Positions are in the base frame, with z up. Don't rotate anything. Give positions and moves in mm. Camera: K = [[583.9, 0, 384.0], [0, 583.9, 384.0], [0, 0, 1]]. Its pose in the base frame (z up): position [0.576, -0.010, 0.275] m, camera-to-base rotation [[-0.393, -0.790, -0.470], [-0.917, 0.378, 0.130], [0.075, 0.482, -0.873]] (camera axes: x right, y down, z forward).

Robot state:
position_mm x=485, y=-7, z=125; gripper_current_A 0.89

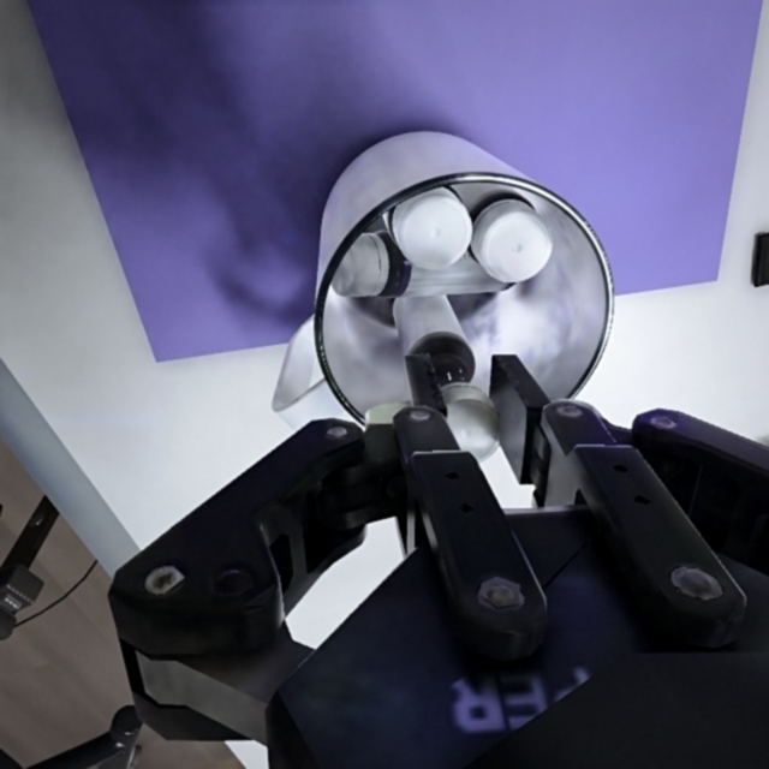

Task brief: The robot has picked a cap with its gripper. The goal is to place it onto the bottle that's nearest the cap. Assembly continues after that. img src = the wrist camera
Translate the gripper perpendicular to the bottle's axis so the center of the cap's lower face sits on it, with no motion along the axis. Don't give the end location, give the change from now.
x=0, y=0, z=0

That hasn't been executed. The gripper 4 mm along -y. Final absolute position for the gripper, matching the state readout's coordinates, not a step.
x=485, y=-11, z=125
